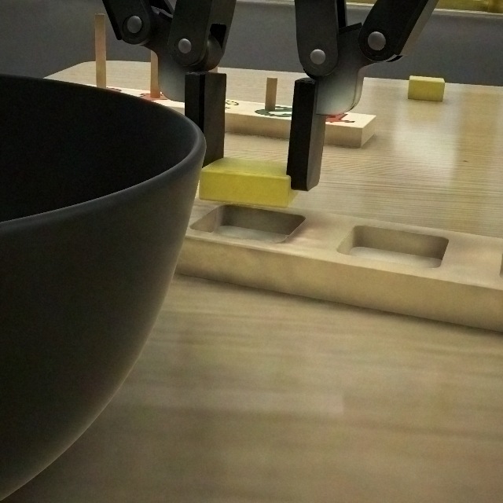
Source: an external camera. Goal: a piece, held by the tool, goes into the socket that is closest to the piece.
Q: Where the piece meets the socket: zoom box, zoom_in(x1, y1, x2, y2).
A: zoom_in(100, 100, 310, 310)
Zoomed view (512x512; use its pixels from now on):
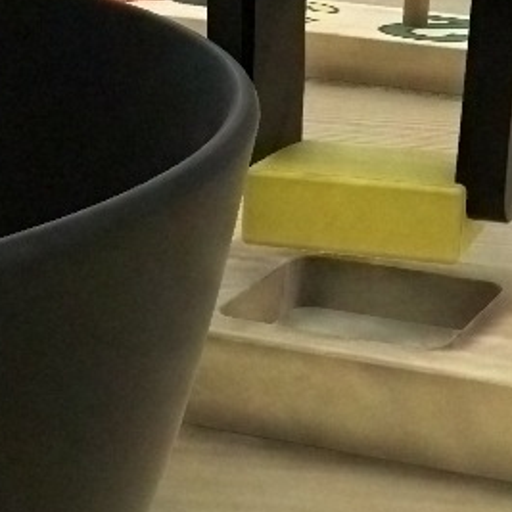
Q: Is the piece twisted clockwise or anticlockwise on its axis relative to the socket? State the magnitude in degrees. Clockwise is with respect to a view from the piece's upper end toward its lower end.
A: 7 deg anticlockwise
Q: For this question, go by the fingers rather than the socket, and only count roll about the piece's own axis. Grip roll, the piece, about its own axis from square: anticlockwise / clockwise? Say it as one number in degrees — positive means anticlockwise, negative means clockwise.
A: 7
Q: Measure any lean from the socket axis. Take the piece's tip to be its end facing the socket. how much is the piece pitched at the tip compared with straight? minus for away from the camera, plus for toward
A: +4°
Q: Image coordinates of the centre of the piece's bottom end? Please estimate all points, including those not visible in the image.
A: [369, 236]
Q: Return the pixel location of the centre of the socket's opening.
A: [365, 298]
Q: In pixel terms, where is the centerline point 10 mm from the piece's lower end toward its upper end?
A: [373, 167]
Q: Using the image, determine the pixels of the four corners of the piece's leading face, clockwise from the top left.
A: [238, 245], [291, 208], [489, 227], [457, 267]
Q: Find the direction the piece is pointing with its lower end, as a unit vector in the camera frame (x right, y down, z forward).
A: [-0.06, 0.96, 0.26]
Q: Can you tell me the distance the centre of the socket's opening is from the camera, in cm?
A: 28.7 cm
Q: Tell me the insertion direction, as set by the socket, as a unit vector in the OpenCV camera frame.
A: [-0.06, 0.94, 0.32]
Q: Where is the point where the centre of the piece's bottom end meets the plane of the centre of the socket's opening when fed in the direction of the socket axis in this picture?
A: [365, 298]
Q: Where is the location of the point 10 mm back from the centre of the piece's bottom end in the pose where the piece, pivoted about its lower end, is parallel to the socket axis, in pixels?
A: [373, 168]
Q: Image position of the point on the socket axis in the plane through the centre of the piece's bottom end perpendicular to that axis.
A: [369, 235]
